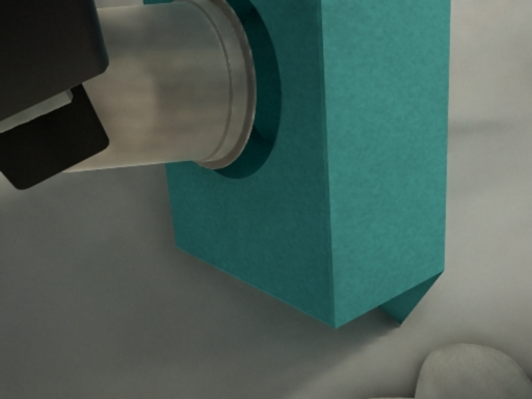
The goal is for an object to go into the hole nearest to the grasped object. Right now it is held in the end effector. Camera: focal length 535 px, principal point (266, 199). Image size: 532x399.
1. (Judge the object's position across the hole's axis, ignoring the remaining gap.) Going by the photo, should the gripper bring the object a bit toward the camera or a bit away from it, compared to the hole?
A bit toward the camera, 7 mm.

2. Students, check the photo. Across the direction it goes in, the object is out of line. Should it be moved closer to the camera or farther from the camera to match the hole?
Closer

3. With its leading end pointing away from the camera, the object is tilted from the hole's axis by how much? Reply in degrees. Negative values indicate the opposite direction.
1
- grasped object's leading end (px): (202, 82)
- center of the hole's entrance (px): (219, 84)
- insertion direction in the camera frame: [0.78, -0.24, 0.58]
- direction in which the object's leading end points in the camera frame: [0.78, -0.21, 0.59]
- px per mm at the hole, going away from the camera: 2.0
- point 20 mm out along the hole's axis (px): (154, 93)
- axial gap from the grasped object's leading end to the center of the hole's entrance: 1 mm
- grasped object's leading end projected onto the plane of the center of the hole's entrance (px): (205, 81)
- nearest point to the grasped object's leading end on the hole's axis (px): (216, 85)
